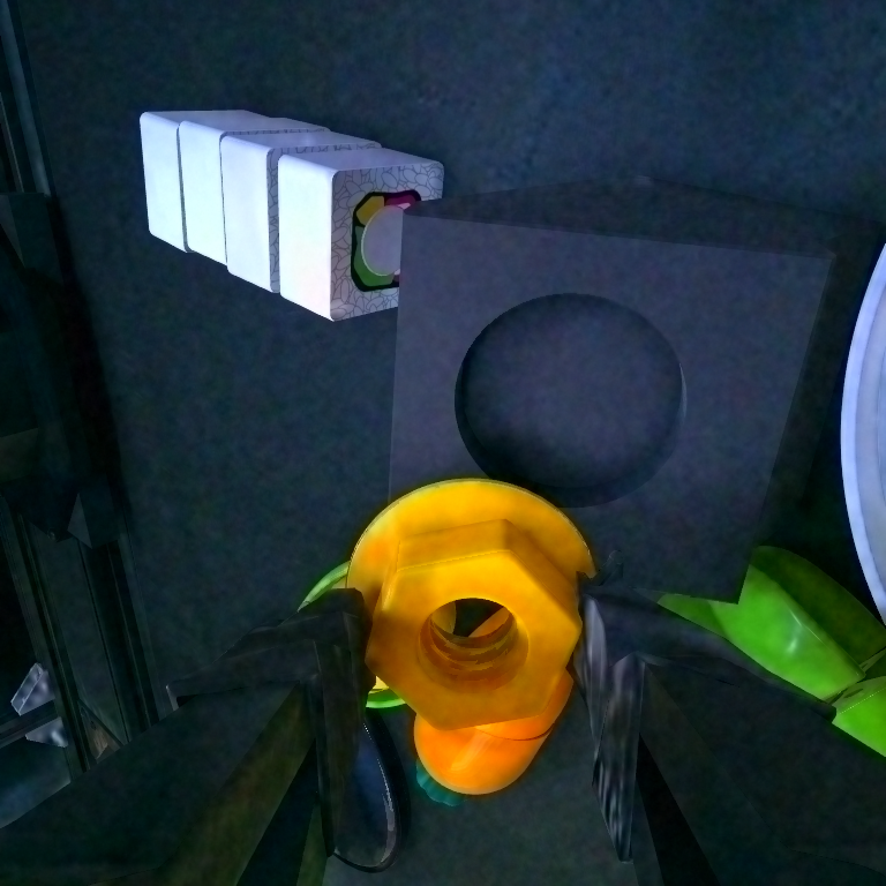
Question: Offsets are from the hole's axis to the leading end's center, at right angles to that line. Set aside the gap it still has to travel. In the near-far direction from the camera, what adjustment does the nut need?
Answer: Move it nearer the camera.
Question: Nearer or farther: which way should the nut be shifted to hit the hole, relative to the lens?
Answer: Nearer
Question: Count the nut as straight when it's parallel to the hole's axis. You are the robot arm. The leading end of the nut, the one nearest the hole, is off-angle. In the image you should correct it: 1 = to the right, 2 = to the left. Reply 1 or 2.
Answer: 1
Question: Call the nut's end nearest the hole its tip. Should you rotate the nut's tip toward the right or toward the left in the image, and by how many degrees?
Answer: Toward the right, 8°
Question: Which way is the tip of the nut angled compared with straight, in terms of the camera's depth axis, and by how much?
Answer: Away from the camera, 6°
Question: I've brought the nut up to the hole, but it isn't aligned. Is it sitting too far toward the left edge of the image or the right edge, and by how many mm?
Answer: The left edge, 9.5 mm
